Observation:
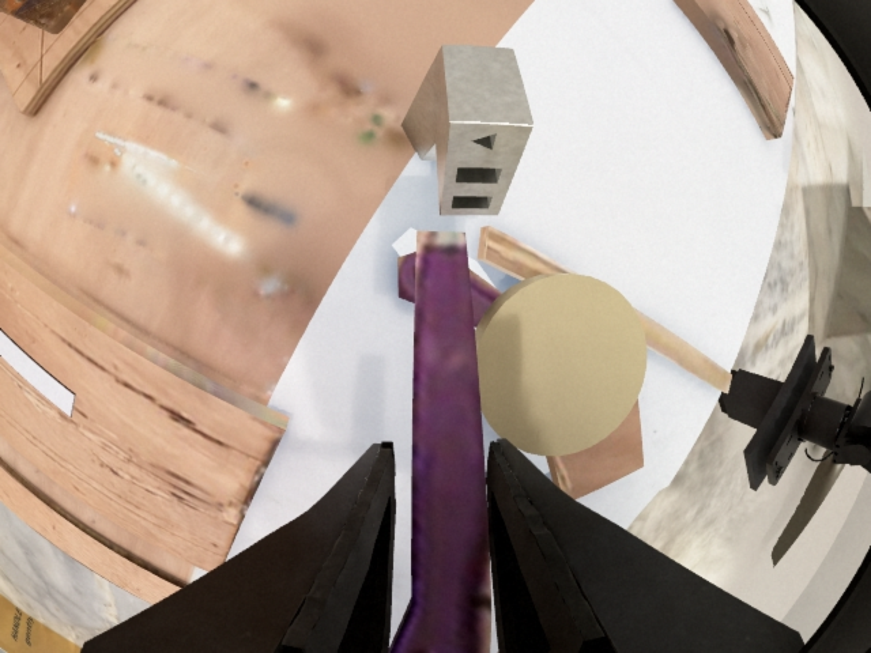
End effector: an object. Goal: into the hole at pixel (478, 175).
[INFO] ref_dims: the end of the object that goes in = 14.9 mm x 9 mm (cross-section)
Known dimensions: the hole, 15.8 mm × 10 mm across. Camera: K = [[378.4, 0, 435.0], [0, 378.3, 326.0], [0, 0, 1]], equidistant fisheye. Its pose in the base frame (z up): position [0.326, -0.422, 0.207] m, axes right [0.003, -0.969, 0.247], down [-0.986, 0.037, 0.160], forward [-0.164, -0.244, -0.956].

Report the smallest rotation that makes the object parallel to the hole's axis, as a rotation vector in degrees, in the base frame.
[1, -3, 2]

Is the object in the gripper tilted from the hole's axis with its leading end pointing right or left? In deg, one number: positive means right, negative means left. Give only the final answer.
1

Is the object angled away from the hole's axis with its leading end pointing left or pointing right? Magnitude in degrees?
right, 1°

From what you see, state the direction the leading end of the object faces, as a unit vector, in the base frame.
[0.91, -0.08, -0.41]

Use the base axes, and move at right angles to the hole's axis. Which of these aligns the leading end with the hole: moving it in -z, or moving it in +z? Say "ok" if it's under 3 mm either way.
-z

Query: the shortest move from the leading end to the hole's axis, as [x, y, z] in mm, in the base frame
[-4.1, -17.7, -8.3]

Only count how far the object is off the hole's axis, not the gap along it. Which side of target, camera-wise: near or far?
Near.

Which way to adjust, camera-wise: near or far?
Far.

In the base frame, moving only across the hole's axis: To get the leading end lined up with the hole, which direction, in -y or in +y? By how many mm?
-y, 18 mm

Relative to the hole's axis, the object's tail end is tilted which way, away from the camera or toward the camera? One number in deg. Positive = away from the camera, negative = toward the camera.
-4

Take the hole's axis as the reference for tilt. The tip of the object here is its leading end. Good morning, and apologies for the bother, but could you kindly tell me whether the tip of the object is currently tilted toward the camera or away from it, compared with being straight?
Away

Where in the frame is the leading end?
[441, 237]

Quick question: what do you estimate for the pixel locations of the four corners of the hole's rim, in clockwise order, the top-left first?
[457, 167], [502, 168], [497, 183], [455, 182]

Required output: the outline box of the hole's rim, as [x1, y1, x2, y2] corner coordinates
[455, 167, 502, 183]

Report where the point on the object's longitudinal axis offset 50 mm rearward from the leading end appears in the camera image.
[446, 412]

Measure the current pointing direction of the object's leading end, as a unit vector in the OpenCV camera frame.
[-0.02, -0.96, 0.26]

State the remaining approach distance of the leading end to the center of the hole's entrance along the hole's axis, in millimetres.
31 mm

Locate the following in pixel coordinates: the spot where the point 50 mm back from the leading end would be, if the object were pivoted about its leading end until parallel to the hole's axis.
[449, 412]

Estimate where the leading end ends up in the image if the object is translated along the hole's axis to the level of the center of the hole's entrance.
[436, 154]

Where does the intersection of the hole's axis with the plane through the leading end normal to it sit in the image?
[486, 253]
